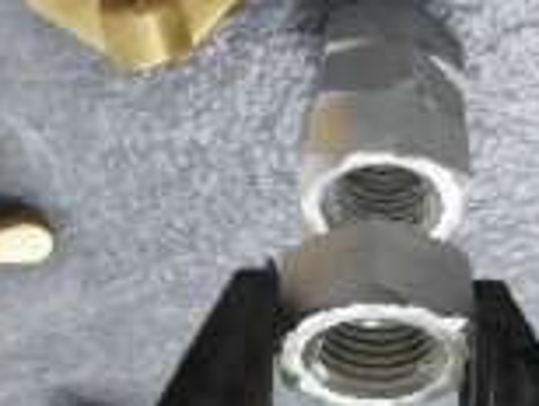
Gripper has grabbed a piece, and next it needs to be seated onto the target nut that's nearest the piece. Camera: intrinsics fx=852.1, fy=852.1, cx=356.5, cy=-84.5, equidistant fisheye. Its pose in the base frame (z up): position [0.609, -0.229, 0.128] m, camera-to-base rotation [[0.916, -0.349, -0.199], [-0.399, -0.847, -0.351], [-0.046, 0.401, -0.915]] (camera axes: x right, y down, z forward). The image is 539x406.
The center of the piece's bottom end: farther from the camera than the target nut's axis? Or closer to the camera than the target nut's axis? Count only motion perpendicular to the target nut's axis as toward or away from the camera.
Farther

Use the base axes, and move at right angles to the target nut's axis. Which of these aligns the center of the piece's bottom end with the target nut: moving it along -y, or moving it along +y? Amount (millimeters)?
+y, 1.5 mm

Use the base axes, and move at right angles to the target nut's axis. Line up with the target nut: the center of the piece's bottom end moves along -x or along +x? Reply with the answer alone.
+x

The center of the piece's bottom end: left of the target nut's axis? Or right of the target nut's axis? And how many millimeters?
Left, 0.3 mm

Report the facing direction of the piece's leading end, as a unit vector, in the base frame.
[-0.02, 0.01, -1.00]

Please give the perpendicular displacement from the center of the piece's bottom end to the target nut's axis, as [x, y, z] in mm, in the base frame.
[1.0, 1.5, 0.0]

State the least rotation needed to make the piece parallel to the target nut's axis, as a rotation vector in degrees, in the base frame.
[-1, -1, 0]

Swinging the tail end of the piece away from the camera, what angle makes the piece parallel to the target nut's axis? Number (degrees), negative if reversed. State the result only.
0.0

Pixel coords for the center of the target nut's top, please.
[380, 209]

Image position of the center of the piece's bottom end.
[375, 283]

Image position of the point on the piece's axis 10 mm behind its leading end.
[375, 343]

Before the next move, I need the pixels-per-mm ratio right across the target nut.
7.2

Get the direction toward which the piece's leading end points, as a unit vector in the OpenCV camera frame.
[0.02, -0.40, 0.92]

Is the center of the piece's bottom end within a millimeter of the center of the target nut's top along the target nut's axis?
No

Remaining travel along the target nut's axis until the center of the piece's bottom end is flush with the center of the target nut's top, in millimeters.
12.4 mm

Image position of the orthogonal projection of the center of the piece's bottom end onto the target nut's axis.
[377, 274]

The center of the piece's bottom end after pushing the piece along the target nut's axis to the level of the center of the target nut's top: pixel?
[378, 218]
